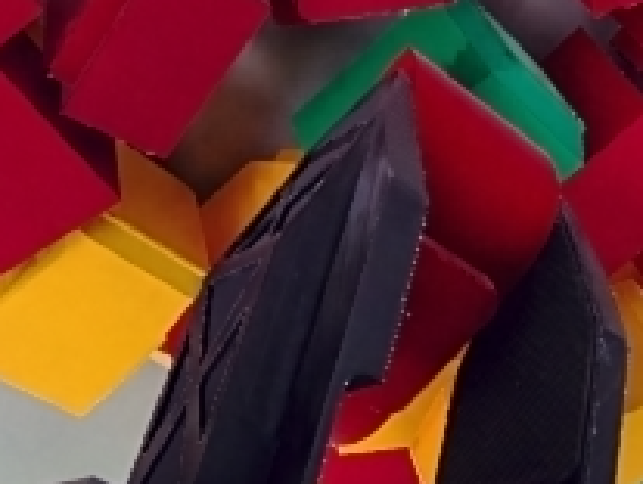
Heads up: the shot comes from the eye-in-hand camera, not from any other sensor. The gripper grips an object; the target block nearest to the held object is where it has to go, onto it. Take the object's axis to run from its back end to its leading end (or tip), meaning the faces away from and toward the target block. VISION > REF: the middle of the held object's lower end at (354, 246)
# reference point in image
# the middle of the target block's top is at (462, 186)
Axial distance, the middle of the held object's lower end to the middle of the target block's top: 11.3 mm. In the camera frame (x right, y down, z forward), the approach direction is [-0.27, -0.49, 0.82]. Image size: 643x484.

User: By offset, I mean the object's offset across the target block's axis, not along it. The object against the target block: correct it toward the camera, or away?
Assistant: away

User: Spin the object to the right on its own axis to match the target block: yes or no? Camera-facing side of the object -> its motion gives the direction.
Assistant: yes

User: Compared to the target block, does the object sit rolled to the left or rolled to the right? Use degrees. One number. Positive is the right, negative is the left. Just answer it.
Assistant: -6

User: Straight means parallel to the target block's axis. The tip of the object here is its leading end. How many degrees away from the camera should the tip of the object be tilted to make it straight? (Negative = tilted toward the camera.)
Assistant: -13°

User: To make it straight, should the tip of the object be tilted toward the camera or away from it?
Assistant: The tip should be tilted 13° toward the camera.
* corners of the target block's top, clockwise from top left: (326, 213), (494, 66), (587, 160), (433, 289)
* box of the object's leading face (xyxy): [164, 44, 545, 413]
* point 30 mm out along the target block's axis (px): (526, 300)
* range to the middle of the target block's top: 18.0 cm
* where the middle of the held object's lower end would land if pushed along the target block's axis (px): (337, 204)
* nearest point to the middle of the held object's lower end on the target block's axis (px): (484, 226)
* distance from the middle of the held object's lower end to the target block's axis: 23 mm
